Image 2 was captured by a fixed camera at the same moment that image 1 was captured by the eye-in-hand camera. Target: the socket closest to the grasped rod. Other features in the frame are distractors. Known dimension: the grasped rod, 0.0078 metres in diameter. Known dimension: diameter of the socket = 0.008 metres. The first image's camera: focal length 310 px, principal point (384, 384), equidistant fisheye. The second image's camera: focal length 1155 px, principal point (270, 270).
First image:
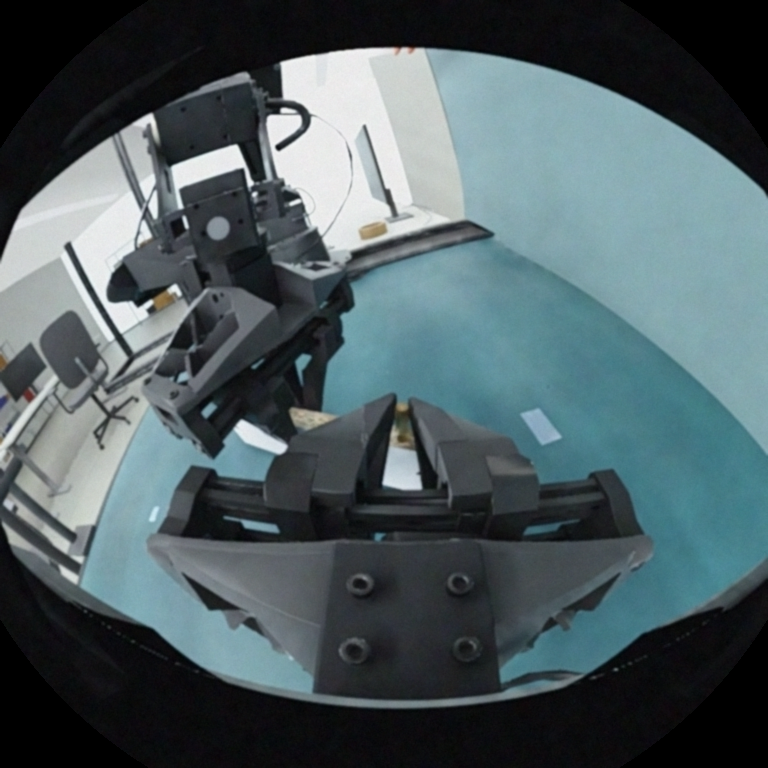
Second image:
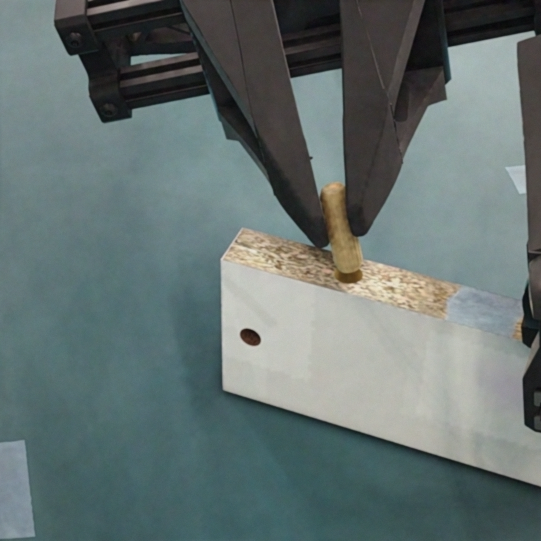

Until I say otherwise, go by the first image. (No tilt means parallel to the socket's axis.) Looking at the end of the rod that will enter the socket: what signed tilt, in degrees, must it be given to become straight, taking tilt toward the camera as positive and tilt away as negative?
14°

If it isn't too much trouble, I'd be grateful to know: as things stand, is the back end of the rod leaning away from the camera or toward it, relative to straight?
Toward

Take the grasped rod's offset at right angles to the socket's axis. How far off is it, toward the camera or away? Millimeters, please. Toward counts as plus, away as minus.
-1.8 mm

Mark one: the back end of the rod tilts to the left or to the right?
right

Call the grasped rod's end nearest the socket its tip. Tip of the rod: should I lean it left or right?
Right.
